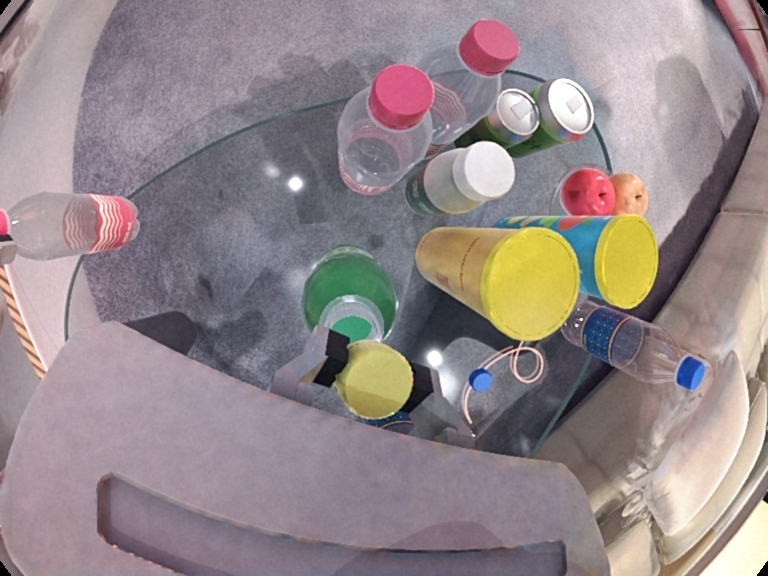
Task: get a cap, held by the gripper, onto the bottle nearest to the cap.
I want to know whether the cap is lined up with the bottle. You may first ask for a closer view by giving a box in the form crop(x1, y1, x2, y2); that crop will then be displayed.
crop(260, 270, 430, 440)
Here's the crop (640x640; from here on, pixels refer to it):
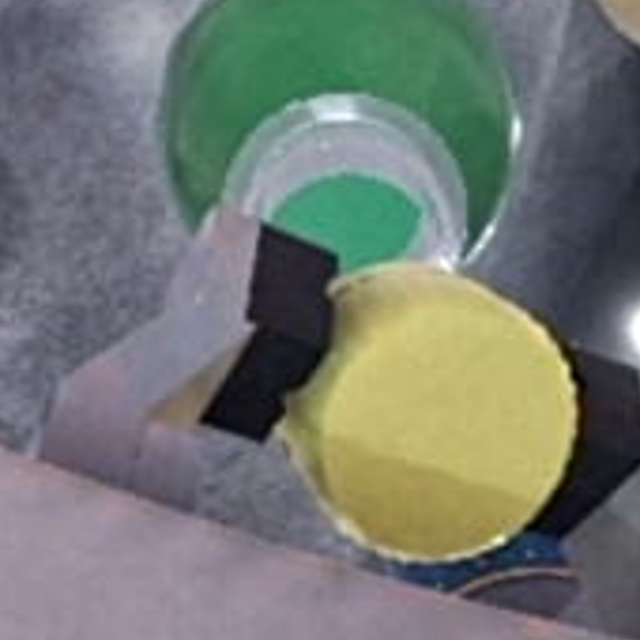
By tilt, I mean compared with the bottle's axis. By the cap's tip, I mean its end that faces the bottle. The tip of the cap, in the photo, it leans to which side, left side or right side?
left
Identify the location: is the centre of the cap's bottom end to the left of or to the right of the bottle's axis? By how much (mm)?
right, 4.1 mm
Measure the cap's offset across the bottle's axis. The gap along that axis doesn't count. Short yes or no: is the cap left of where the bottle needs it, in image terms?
No
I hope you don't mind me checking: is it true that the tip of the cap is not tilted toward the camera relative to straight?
Yes
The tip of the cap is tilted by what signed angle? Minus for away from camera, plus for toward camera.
-9°
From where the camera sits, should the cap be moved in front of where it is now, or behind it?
in front
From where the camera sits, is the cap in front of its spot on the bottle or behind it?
behind
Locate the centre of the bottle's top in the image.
(348, 261)
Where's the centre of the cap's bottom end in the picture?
(401, 390)
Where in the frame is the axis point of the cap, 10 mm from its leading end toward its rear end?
(424, 412)
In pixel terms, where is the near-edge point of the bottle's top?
(334, 158)
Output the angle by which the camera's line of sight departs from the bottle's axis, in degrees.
20°
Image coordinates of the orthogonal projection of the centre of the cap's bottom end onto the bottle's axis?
(349, 279)
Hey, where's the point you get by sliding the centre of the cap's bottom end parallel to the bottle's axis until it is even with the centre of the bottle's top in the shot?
(397, 368)
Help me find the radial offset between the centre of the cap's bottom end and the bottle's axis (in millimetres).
15.4 mm
